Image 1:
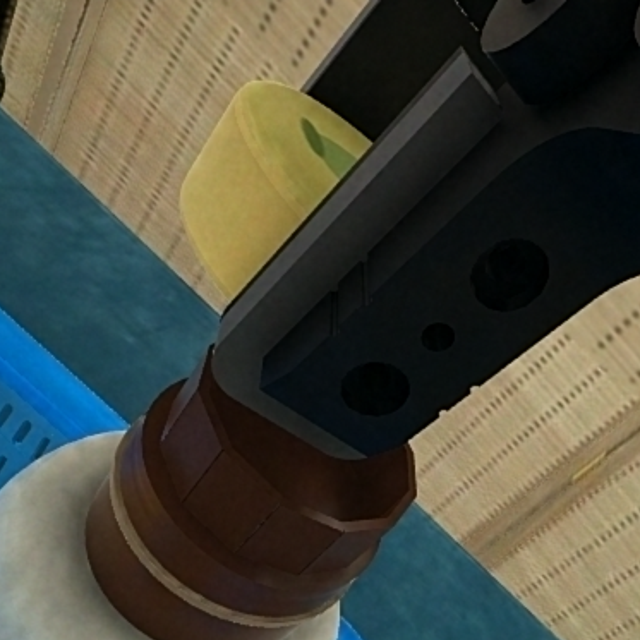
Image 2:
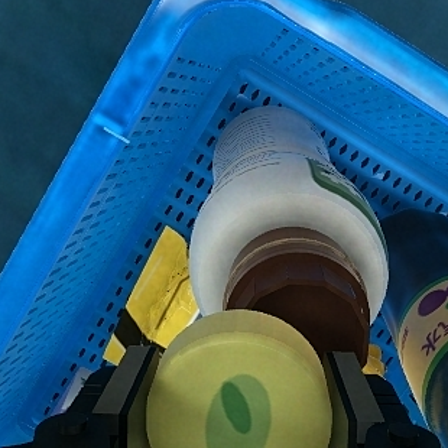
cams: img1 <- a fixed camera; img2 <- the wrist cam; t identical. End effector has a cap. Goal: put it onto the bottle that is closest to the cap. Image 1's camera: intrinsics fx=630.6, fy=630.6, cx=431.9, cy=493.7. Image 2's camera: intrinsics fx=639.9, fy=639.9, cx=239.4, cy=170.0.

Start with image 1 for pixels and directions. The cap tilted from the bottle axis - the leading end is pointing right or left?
Left

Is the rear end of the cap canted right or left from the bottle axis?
Right

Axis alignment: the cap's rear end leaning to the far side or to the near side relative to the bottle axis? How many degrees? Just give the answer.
Far side, 2.4°

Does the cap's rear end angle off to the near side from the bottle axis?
No

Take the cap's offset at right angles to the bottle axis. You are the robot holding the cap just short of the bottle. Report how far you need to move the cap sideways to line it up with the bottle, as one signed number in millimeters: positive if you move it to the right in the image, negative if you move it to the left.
+11.8 mm

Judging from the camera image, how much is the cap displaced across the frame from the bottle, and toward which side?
11.8 mm toward the left

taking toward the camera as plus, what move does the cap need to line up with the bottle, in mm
+11.3 mm
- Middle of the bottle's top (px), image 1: (320, 426)
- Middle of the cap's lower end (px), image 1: (314, 289)
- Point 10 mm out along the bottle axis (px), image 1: (362, 378)
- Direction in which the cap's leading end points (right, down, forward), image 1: [-0.67, 0.54, 0.50]
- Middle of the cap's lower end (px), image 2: (240, 388)
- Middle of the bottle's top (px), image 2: (301, 342)
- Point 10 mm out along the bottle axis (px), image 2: (305, 363)
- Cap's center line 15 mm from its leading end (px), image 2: (238, 423)
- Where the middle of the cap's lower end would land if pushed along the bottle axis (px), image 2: (240, 367)
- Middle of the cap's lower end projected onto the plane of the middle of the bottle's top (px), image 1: (280, 336)

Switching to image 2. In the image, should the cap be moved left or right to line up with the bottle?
Right
